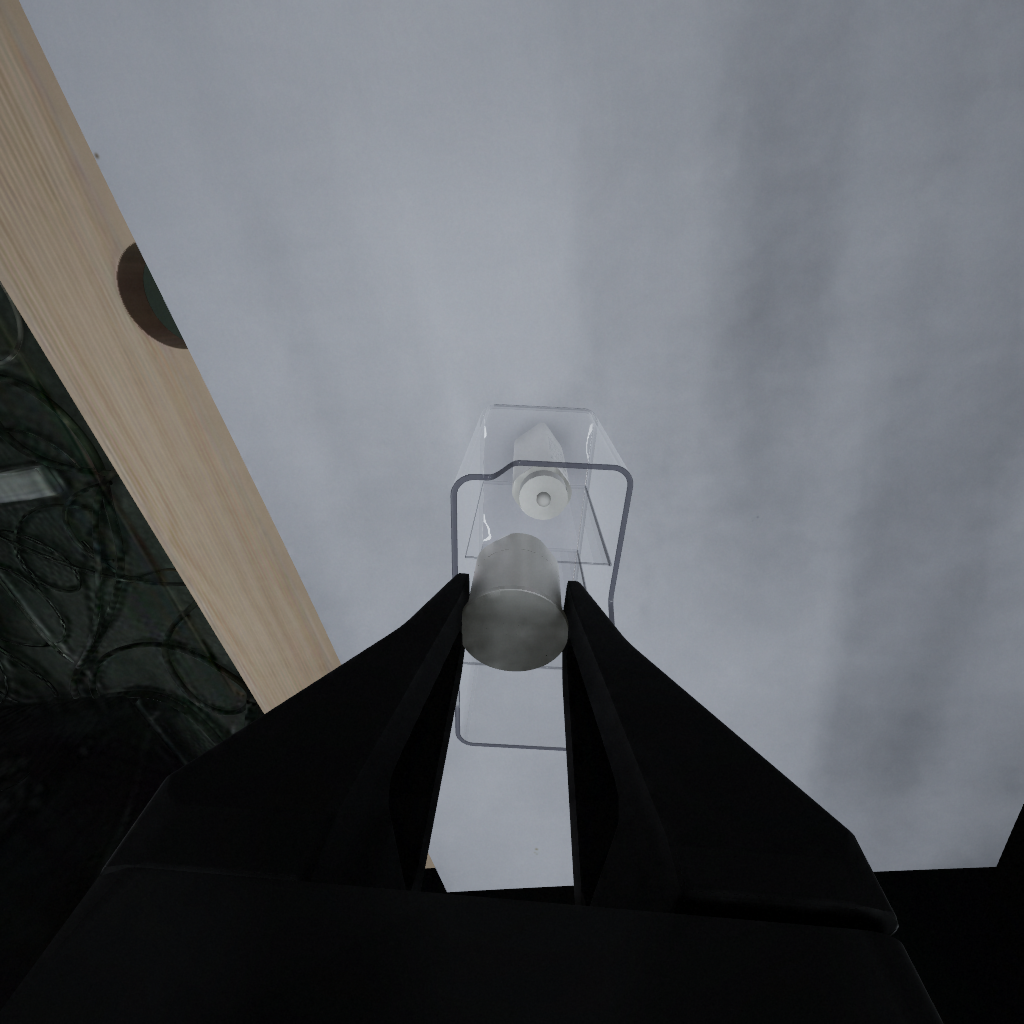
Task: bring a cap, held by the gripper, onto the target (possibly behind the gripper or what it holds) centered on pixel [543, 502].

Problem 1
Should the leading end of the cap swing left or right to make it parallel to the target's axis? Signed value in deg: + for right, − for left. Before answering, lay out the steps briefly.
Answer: Leading end at (517, 568)
20 mm back along its center line: (514, 615)
If it were straight, that would be at (515, 612)
The difference has a component of 1.7 px left
At about 3.96 px/mm, that's 1.7 / 3.96 = 0.4 mm
Its tail end leans asin(0.4 / 20) = 1° that way, so its leading end points right
Answer: -1
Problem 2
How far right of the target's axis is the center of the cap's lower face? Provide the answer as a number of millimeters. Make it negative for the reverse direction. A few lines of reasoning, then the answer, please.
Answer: Leading end at (517, 568), target at (543, 502)
Gap along the axis ≈ 46.2 mm
Pushed straight on, it lands at (519, 501)
Its miss has a component of 23.8 px left
Scale that way ≈ 2.6 px/mm
Offset = 23.8 / 2.6 = 9.2 mm
Answer: -9.2
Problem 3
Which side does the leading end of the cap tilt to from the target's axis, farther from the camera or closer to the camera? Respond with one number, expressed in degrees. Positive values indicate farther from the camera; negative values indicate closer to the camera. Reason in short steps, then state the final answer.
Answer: Leading end at (517, 568)
20 mm back along its center line: (514, 615)
If it were straight, that would be at (515, 612)
The difference has a component of 3.2 px farther from the camera
At about 3.15 px/mm, that's 3.2 / 3.15 = 1.0 mm
Its tail end leans asin(1.0 / 20) = 3° that way, so its leading end points closer to the camera
Answer: -3
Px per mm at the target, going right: 2.6
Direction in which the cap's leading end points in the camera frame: [0.05, -0.49, 0.87]
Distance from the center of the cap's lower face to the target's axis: 9.2 mm
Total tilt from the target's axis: 3 degrees
